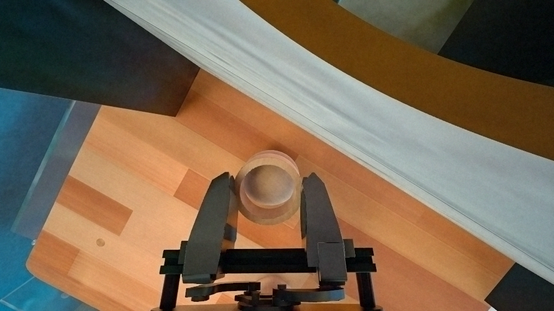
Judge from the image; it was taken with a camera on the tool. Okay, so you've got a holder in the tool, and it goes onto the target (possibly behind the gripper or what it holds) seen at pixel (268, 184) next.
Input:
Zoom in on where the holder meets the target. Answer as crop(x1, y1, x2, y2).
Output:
crop(230, 130, 330, 230)
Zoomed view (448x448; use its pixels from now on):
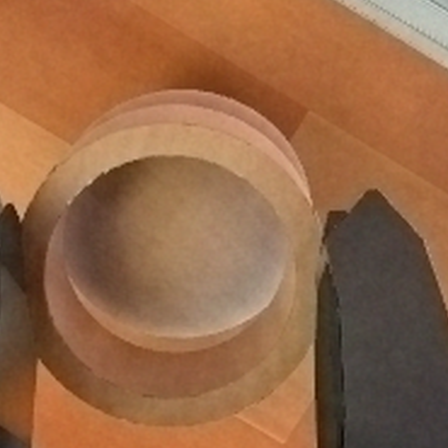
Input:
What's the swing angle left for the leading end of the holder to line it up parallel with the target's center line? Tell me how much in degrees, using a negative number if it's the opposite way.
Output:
0
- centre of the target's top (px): [173, 244]
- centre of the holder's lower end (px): [175, 245]
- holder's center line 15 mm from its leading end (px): [170, 277]
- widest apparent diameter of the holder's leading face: 285 px
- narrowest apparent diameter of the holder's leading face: 274 px
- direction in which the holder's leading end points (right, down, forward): [0.01, -0.15, 0.99]
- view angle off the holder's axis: 16 degrees
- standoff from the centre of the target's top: 1.1 mm
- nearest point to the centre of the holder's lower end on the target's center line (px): [173, 246]
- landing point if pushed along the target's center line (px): [175, 243]
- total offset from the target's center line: 0.3 mm
